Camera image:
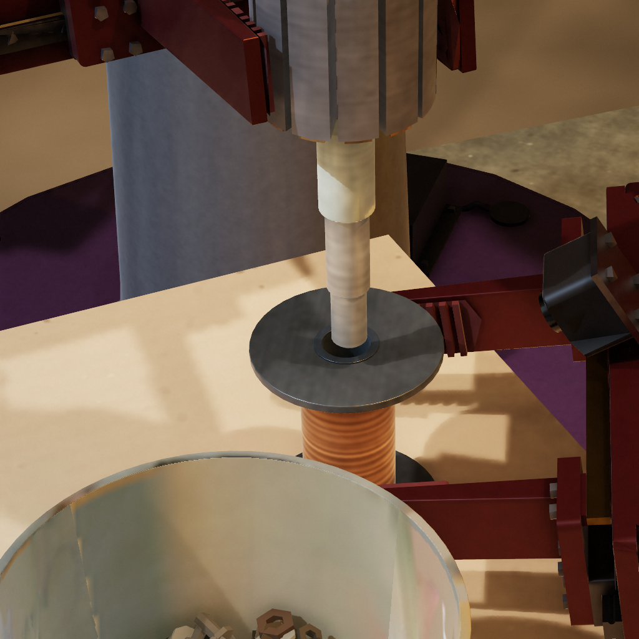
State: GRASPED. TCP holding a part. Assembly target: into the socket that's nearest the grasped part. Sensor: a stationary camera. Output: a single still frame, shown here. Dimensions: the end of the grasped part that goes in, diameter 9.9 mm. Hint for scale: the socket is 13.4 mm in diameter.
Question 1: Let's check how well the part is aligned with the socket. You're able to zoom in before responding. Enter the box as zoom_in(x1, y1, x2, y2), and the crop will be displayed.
zoom_in(240, 190, 450, 400)
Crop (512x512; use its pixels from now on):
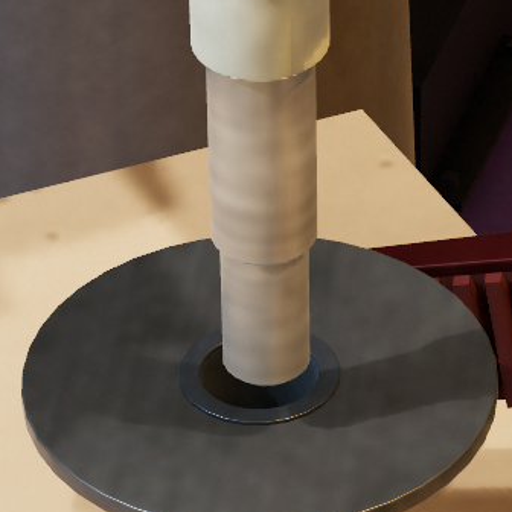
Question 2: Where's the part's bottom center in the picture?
[266, 364]
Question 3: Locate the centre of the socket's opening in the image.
[259, 371]
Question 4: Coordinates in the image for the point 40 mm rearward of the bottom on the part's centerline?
[261, 78]
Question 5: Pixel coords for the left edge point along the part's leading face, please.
[222, 365]
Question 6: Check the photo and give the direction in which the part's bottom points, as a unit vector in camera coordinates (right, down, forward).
[0.02, 0.78, 0.62]
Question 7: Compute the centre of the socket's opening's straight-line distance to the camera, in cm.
53.8 cm
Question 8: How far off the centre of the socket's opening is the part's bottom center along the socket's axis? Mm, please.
7.2 mm
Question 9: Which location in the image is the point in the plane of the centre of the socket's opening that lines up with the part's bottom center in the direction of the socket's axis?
[267, 413]
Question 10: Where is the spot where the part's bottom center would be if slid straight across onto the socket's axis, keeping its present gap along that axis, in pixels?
[258, 322]
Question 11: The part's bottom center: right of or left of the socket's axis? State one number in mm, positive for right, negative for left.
0.9
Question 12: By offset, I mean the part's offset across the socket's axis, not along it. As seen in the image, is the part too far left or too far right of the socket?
Too far right
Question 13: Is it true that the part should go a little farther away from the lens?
Yes
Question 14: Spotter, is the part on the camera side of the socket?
Yes
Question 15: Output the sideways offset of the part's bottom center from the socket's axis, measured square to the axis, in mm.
7.9 mm
